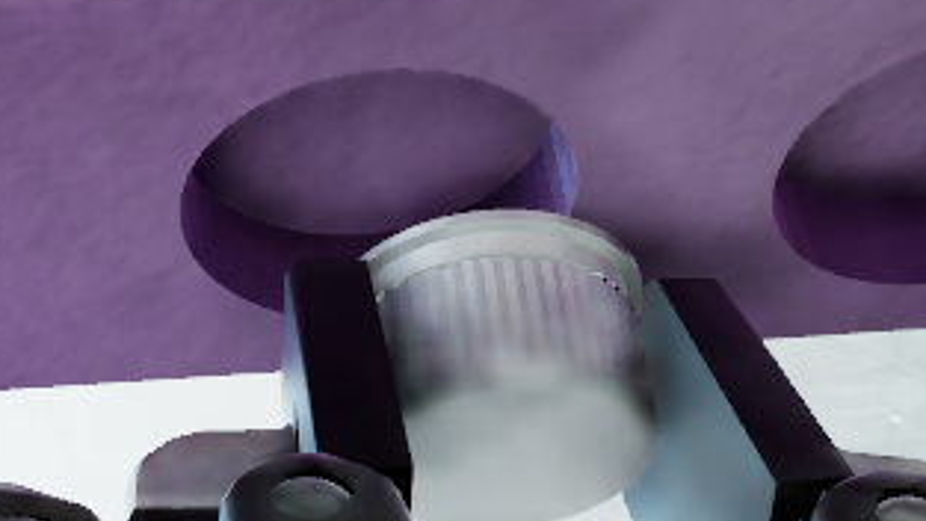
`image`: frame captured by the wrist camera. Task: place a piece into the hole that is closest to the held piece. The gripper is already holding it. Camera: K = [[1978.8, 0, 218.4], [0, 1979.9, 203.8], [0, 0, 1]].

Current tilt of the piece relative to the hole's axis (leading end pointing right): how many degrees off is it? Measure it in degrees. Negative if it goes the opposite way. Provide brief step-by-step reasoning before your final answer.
Leading end at [484, 301]
10 mm back along its center line: [498, 396]
If it were straight, that would be at [501, 395]
The difference has a component of 3.1 px left
At about 11.87 px/mm, that's 3.1 / 11.87 = 0.3 mm
Its back end leans asin(0.3 / 10) = 2° that way, so its leading end points right
Answer: 2
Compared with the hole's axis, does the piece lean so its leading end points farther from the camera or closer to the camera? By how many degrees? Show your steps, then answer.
If it were straight, the piece would be seen about 55° from end-on
It's seen about 55° from end-on
Its back end leans 55 - 55 = 0°
Answer: 0 degrees
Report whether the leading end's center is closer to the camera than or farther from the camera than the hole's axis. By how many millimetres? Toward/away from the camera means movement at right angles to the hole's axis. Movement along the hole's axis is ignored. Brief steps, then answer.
Leading end at [484, 301], hole at [378, 205]
Gap along the axis ≈ 0.5 mm
Pushed straight in, it lands at [483, 296]
Its miss has a component of 105.5 px farther from the camera
Scale that way ≈ 7.03 px/mm
Offset = 105.5 / 7.03 = 15.0 mm
Answer: 15.0 mm farther
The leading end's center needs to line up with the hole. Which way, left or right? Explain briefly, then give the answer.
Leading end at [484, 301], hole at [378, 205]
Gap along the axis ≈ 0.5 mm
Pushed straight in, it lands at [483, 296]
Its miss has a component of 90.0 px right
Scale that way ≈ 11.75 px/mm
Offset = 90.0 / 11.75 = 7.7 mm
Answer: left
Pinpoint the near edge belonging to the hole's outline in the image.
[353, 73]
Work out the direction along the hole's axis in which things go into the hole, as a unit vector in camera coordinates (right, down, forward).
[-0.06, -0.78, 0.63]
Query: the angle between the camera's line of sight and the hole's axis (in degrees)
52
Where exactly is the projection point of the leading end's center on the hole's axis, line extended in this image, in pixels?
[379, 210]
